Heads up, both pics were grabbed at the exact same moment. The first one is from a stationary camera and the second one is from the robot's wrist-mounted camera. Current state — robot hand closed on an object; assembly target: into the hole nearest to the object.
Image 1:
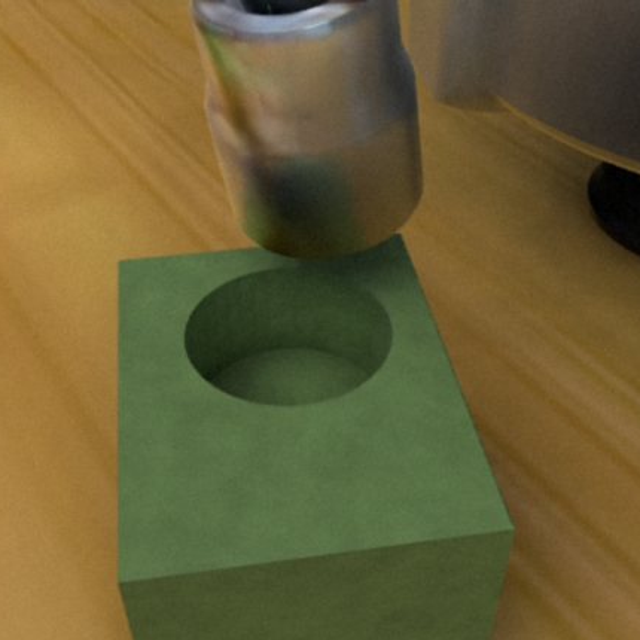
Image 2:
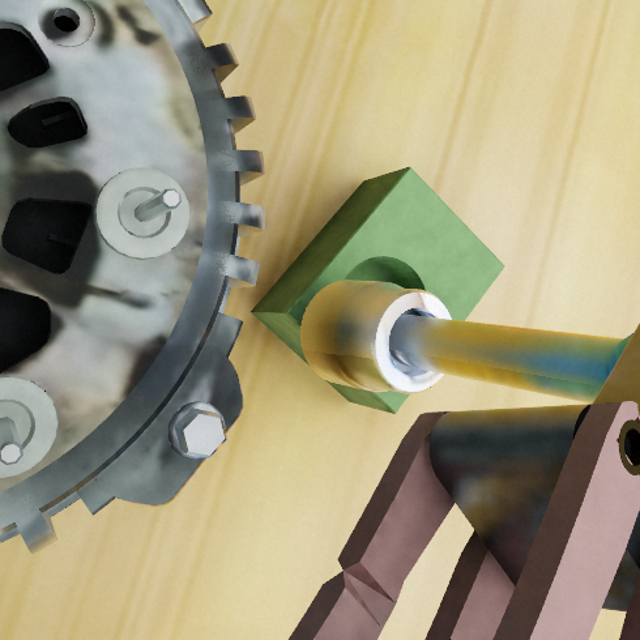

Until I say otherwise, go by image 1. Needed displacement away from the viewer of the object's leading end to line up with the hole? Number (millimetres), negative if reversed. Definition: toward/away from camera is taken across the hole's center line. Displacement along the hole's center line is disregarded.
-18.9

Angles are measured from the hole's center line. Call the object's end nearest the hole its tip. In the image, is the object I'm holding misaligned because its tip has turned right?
Yes

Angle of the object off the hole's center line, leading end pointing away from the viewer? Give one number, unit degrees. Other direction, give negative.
6

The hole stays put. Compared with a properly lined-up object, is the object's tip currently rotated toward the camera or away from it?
The tip is rotated 6° away from the camera.
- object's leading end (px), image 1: [327, 195]
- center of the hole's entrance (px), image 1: [288, 331]
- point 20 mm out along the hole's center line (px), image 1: [285, 222]
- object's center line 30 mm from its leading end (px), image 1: [296, 21]
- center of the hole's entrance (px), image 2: [383, 306]
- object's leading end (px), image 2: [344, 331]
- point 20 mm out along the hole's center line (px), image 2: [411, 306]
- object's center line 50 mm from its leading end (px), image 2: [450, 346]
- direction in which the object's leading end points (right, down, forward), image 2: [-0.59, 0.03, 0.81]
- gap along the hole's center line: 12.1 mm
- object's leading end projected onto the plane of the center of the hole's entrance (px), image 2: [329, 330]
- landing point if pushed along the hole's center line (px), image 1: [327, 256]

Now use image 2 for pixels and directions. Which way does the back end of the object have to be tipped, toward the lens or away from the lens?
Toward the lens

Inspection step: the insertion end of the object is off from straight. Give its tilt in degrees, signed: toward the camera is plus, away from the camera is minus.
10°
